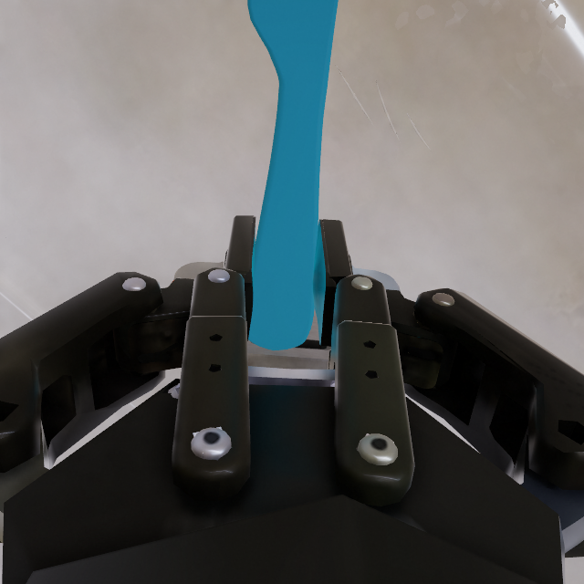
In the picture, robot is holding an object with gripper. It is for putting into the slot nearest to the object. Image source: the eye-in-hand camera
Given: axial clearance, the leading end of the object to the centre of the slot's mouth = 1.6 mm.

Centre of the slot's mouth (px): (290, 342)
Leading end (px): (274, 346)
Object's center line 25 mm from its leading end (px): (280, 286)
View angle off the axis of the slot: 66.3°
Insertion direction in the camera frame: [-0.10, 0.94, 0.32]
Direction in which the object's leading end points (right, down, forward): [-0.10, 0.83, 0.55]
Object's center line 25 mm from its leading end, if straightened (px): (280, 278)
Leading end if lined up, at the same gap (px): (291, 338)
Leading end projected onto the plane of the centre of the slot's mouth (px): (273, 351)

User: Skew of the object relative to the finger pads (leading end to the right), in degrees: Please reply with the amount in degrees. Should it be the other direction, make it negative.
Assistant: -1.8

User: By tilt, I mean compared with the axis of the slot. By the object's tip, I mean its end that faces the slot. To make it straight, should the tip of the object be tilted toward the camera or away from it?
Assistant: The tip should be tilted 14.4° toward the camera.

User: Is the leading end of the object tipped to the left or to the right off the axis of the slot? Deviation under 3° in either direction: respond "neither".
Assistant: neither

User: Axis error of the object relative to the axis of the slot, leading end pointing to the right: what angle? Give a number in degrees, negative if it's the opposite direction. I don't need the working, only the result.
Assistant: -0.8

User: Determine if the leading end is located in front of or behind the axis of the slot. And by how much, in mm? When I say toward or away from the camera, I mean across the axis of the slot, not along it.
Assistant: 8.8 mm in front
